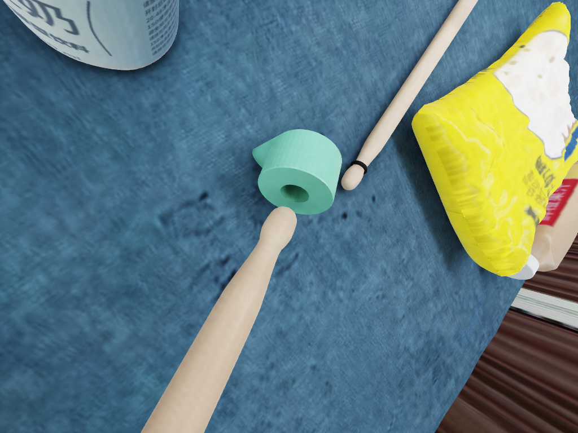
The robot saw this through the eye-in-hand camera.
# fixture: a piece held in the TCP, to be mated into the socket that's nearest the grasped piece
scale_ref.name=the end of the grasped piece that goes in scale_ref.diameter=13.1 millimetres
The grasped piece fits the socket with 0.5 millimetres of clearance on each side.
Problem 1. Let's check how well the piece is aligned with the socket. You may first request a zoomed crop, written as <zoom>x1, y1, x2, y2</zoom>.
<zoom>180, 160, 390, 370</zoom>
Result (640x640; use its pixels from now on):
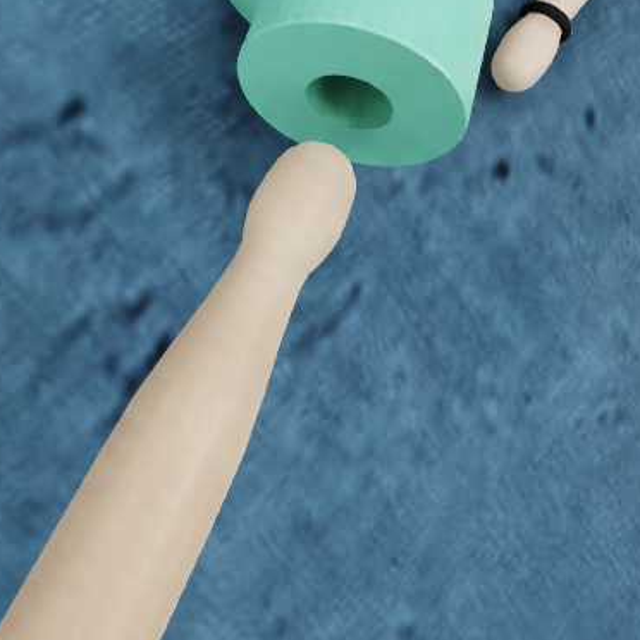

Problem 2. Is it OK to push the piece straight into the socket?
Not yet. Swing the piece's rear end 7.7° right and 8.0° to the far side, pivoting on its leading end. Move the piece 0.6 mm right and 1.6 mm to the far side. Then guide it straight in.

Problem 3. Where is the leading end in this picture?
[329, 153]

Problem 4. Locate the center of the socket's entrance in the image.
[349, 103]

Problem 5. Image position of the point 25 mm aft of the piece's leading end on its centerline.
[256, 293]

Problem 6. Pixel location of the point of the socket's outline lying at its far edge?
[341, 126]

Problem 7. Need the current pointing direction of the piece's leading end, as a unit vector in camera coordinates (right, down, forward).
[0.37, -0.73, 0.58]

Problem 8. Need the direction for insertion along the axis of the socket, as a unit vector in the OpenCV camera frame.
[0.26, -0.85, 0.46]

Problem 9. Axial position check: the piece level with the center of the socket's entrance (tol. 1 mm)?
No

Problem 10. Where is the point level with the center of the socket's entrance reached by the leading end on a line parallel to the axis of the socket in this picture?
[347, 96]
